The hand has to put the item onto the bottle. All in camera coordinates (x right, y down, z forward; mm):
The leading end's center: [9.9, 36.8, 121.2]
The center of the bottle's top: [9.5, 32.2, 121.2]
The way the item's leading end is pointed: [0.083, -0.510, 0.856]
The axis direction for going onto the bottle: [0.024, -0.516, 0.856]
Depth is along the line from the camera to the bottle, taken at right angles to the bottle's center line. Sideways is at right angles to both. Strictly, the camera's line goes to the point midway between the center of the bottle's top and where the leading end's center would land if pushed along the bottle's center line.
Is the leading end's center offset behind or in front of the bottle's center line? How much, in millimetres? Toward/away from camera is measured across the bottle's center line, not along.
4.0 mm behind
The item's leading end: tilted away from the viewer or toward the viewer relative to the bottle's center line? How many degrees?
1° away
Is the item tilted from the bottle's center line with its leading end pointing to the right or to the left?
Right
